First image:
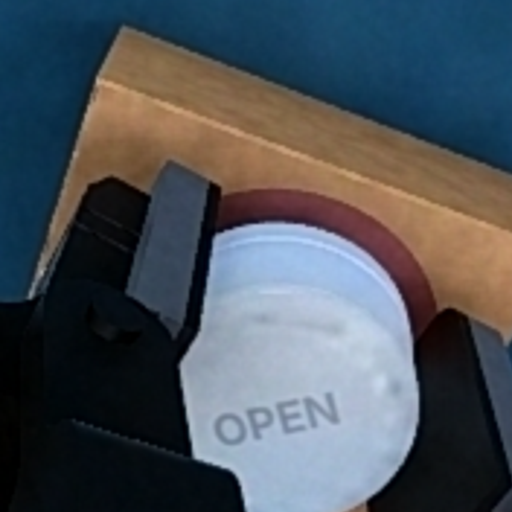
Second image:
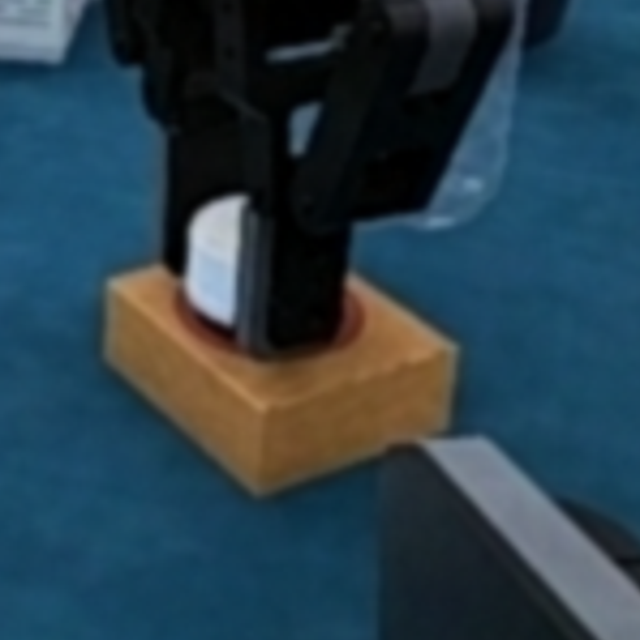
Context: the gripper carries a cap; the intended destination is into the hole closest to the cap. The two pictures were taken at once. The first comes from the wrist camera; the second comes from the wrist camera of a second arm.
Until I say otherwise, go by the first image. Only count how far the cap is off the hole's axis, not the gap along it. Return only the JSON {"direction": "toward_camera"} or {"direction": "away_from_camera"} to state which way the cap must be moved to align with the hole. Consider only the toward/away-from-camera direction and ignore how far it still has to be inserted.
{"direction": "away_from_camera"}

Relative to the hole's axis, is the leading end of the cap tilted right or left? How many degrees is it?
left, 1°
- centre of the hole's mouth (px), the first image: (274, 342)
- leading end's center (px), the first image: (276, 344)
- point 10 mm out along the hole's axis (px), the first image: (272, 382)
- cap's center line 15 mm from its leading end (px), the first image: (275, 409)
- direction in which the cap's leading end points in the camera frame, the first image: [0.02, -0.52, 0.86]
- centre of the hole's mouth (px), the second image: (268, 308)
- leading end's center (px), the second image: (261, 291)
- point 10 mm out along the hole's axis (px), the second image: (270, 271)
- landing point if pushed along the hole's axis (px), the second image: (259, 313)
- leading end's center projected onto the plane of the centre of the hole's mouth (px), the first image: (277, 321)

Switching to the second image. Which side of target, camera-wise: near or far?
Near.

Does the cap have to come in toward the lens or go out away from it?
out
